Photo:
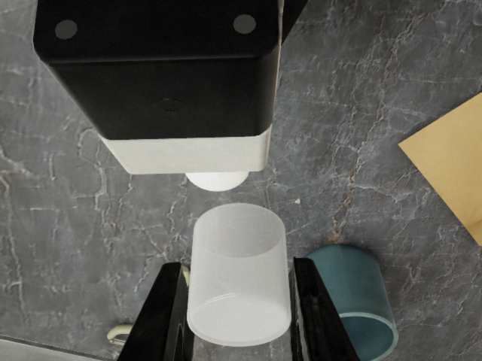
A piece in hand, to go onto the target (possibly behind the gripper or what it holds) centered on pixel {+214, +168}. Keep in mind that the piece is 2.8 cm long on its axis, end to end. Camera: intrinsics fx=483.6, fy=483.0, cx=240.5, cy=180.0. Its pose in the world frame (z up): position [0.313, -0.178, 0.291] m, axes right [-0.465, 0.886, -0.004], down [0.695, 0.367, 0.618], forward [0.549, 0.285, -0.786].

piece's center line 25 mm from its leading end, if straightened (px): (238, 306)
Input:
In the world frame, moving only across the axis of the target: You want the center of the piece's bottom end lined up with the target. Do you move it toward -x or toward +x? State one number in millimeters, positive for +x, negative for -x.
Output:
4.0
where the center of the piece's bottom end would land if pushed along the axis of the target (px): (240, 167)
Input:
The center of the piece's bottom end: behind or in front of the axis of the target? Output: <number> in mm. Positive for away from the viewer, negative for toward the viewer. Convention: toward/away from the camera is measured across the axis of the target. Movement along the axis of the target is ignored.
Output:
-0.6
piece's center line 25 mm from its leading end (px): (239, 314)
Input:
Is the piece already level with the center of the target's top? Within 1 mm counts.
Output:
no
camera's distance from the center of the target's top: 15.9 cm
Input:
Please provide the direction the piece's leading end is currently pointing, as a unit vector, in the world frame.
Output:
[-0.12, -0.07, -0.99]
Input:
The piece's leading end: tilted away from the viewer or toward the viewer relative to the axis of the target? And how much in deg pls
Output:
toward, 8°
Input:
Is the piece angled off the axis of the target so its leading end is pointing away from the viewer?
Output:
no
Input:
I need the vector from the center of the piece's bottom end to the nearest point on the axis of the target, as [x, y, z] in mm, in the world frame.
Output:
[4.0, -7.3, 0.0]
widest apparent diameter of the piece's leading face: 91 px
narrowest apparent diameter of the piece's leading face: 56 px
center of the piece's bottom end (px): (239, 232)
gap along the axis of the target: 30.2 mm
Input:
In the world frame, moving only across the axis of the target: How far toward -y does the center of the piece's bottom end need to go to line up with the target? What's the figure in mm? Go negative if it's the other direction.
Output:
7.3
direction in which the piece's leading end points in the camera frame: [0.00, -0.72, 0.69]
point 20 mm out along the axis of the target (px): (211, 208)
